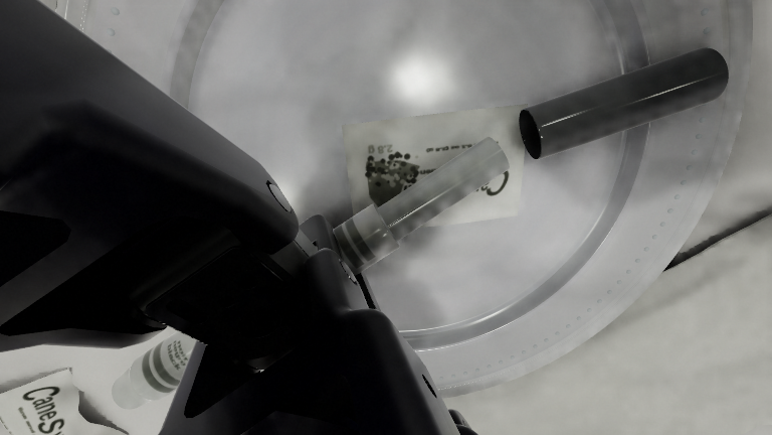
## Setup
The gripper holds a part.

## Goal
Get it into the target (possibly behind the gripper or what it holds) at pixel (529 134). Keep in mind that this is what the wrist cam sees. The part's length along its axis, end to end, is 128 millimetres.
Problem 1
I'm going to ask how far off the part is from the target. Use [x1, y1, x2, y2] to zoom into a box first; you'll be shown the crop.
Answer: [340, 10, 600, 270]
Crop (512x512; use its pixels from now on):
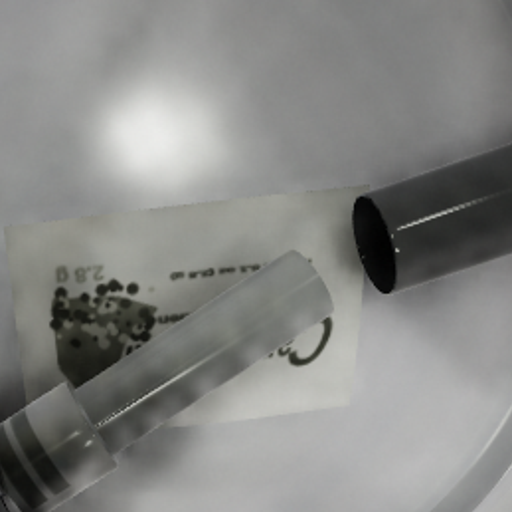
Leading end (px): [309, 282]
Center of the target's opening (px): [373, 245]
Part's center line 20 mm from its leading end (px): [188, 361]
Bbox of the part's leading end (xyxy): [287, 249, 333, 315]
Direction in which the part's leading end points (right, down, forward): [0.84, -0.54, -0.07]
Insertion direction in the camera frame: [0.94, -0.31, -0.12]

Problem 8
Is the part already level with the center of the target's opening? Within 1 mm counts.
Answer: No
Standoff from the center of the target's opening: 10.0 mm
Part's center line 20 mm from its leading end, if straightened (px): [172, 328]
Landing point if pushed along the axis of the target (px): [381, 258]

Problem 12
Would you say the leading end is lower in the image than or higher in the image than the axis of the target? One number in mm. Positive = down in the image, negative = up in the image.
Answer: 2.0

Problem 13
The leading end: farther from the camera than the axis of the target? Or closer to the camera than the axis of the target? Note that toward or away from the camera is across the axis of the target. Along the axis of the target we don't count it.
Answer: Closer

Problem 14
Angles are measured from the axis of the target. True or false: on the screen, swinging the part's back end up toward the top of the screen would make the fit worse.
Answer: False

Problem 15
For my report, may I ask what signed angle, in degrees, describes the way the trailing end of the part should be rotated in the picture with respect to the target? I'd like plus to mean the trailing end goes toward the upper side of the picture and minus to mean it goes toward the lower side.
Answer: +14°

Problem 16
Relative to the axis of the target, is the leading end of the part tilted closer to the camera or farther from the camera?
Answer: Farther

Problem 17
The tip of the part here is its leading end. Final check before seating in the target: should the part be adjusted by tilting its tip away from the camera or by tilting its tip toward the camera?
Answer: It should be adjusted by tilting its tip 4° toward the camera.
